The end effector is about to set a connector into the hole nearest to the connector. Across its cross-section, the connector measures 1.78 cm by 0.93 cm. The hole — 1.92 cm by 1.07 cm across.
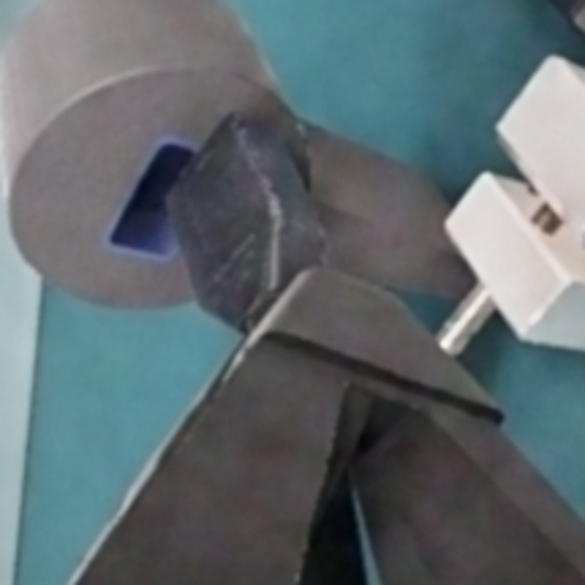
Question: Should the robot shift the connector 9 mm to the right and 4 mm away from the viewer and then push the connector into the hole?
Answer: No. That move goes the wrong way. Twist the connector 7° anticlockwise, as seen from its back end. Shift the connector 9 mm to the left and 4 mm away from the viewer. Then guide it straight in.

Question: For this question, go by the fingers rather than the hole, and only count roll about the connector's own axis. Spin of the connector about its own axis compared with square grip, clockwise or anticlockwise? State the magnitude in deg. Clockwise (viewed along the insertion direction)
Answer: clockwise, 11°
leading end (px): (220, 165)
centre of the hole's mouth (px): (166, 202)
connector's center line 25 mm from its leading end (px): (267, 285)
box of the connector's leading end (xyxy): [159, 104, 282, 220]
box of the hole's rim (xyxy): [105, 140, 228, 257]
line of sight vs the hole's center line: 40°
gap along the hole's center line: 2 mm
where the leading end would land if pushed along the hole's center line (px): (217, 158)
